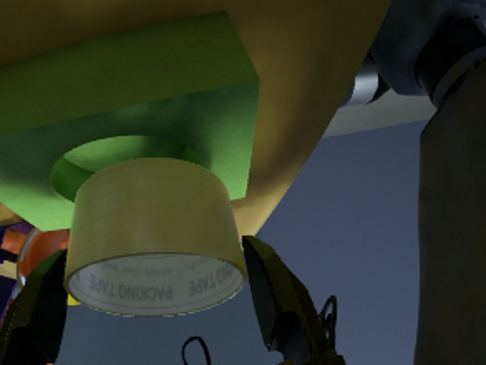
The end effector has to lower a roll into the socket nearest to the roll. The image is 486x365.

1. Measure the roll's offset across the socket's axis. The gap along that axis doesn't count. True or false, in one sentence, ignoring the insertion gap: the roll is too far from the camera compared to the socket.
True, it is too far from the camera.
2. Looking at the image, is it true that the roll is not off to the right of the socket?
No
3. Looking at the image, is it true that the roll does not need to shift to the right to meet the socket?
Yes
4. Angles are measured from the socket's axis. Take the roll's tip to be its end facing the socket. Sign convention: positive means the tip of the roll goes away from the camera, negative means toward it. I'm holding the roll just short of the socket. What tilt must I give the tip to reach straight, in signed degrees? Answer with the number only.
-13
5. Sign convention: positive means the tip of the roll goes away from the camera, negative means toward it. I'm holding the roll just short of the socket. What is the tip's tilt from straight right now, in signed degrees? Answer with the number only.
13
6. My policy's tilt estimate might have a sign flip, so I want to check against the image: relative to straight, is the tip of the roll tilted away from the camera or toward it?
The tip is tilted away from the camera.
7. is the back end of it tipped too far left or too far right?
left
